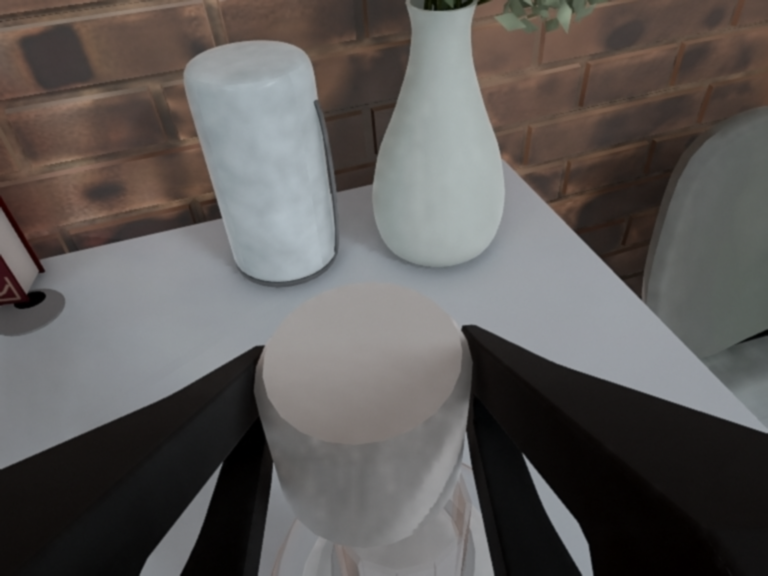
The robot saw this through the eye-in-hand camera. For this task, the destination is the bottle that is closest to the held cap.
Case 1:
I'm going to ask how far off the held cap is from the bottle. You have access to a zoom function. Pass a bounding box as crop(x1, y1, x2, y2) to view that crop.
crop(140, 186, 530, 576)
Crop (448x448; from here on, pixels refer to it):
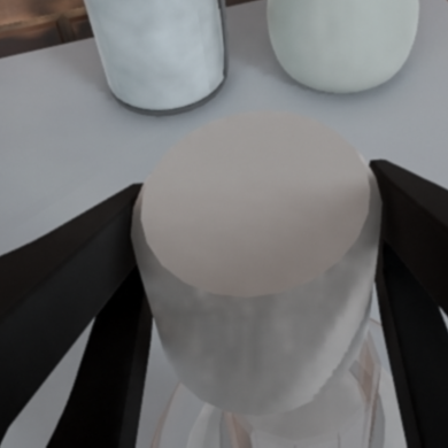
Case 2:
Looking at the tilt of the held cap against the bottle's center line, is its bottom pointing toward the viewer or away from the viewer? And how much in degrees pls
Away, 1 deg
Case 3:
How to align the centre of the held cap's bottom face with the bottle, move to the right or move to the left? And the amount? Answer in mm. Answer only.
Right, 5 mm
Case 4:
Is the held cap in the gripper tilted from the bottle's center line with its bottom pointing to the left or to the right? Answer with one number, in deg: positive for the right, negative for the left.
-1
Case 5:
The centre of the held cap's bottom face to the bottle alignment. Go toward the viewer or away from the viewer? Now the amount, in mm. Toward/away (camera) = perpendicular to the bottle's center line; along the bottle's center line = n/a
0 mm
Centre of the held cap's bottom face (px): [265, 303]
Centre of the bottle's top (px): [297, 362]
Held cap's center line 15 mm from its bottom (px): [260, 252]
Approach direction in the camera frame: [0.05, 0.74, 0.67]
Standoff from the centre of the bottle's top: 23 mm
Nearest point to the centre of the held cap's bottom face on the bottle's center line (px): [293, 298]
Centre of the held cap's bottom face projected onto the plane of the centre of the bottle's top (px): [272, 366]
